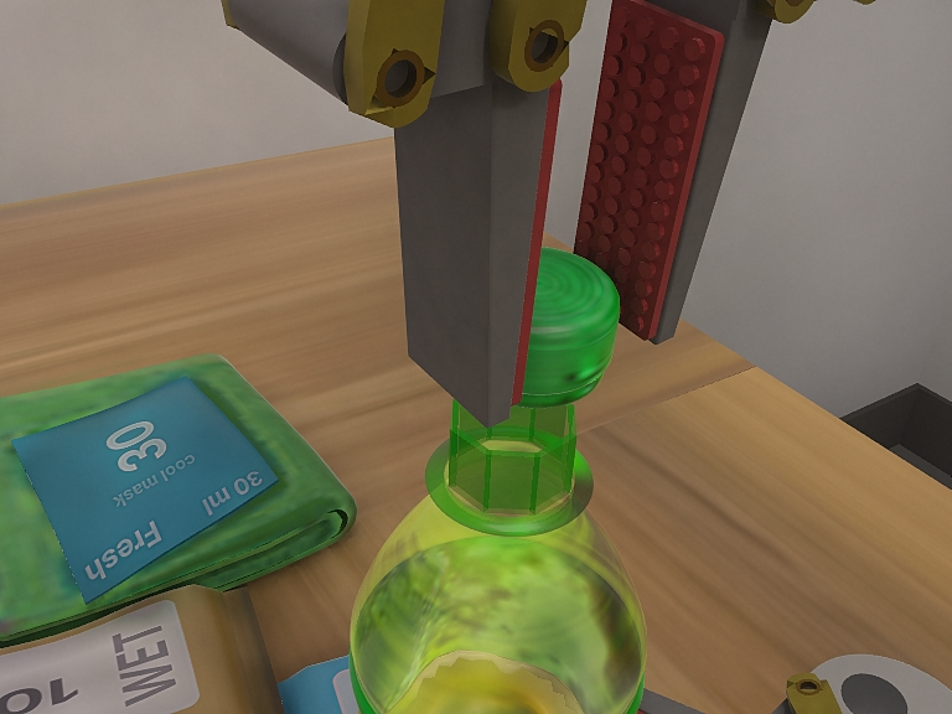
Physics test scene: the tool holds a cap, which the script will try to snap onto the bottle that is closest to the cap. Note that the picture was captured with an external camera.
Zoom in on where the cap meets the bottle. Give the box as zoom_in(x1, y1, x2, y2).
zoom_in(380, 200, 700, 520)
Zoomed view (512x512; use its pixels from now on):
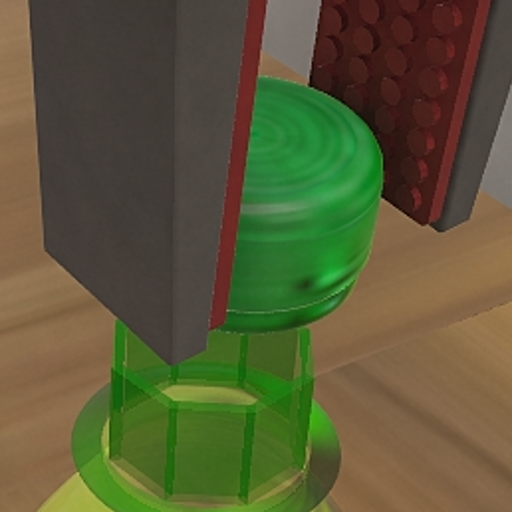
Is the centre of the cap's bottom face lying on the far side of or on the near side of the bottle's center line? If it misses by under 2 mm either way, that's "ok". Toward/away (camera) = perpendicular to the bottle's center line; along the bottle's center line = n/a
Far side
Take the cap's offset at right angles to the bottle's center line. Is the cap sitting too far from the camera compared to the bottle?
Yes
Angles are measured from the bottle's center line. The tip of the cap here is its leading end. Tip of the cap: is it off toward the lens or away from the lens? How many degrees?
Away from the lens, 5°
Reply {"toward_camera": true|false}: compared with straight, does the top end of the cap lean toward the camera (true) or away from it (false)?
{"toward_camera": true}
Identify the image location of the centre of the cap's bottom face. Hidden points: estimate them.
(238, 256)
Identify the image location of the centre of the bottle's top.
(212, 348)
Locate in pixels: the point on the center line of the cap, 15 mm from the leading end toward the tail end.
(250, 150)
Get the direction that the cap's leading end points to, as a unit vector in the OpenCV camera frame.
[-0.05, 0.78, 0.62]
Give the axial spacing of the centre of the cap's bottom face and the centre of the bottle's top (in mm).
7 mm
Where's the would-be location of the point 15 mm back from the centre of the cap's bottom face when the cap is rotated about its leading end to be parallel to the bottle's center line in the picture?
(247, 143)
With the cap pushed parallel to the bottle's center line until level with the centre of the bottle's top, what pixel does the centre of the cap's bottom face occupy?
(234, 307)
